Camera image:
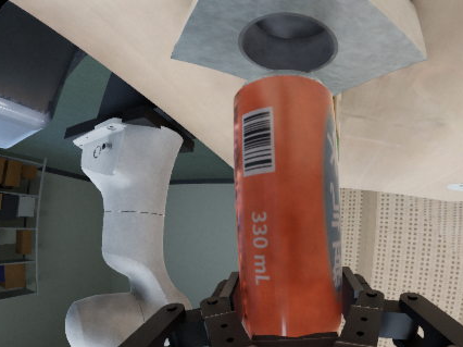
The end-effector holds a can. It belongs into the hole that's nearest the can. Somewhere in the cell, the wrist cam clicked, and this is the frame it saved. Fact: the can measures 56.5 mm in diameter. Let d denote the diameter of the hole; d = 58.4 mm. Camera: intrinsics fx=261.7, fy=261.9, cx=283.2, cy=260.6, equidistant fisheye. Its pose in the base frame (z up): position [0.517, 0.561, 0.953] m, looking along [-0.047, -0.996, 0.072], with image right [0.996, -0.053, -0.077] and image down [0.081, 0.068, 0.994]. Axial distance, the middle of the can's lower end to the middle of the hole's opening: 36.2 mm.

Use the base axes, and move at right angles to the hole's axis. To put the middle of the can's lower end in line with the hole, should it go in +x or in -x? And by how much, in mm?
+x, 1 mm

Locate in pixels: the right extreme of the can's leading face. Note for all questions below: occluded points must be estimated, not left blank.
[323, 91]

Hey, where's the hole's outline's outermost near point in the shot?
[291, 15]

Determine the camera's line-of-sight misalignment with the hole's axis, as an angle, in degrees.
47 deg

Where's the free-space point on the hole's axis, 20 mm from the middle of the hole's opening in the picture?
[285, 69]

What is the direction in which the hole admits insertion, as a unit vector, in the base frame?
[0.00, 0.00, -1.00]

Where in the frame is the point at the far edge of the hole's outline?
[285, 71]

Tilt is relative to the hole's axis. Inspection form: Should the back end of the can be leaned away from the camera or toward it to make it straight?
The back end should be leaned 4° toward the camera.

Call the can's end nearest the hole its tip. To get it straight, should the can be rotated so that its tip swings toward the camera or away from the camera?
Away from the camera

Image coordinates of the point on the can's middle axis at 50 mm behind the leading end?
[286, 170]

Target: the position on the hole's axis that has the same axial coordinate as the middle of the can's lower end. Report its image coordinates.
[283, 90]

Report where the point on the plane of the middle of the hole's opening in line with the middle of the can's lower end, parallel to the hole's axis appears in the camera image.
[286, 47]

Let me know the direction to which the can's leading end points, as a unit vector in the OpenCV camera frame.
[-0.04, -0.99, -0.14]

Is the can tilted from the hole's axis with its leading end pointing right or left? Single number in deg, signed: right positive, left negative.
-7

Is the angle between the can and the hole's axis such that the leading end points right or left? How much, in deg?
left, 7 deg

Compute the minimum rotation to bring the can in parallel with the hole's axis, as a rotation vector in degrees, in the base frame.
[-4, -7, 0]

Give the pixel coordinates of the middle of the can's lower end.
[282, 90]
